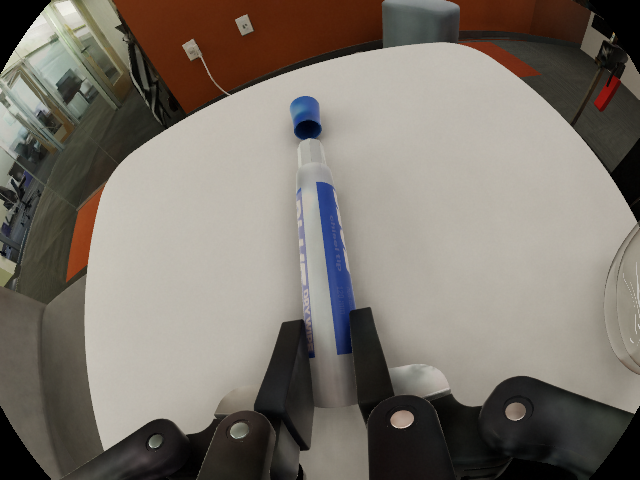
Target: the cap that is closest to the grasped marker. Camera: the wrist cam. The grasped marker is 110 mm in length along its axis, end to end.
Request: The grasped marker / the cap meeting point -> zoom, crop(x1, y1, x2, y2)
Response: crop(240, 70, 380, 210)
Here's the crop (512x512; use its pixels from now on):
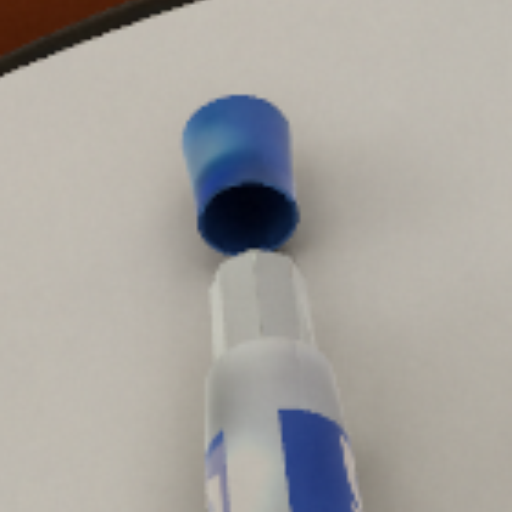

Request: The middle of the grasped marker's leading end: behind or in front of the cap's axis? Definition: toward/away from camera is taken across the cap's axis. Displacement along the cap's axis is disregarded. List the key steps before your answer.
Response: Leading end at (257, 285), cap at (248, 219)
Gap along the axis ≈ 19.8 mm
Pushed straight in, it lands at (244, 200)
Its miss has a component of 20.1 px toward the viewer
Scale that way ≈ 5.01 px/mm
Offset = 20.1 / 5.01 = 4.0 mm
Answer: In front
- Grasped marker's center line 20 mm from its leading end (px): (269, 390)
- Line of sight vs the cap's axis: 39 degrees
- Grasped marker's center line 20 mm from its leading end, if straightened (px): (273, 393)
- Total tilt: 2 degrees
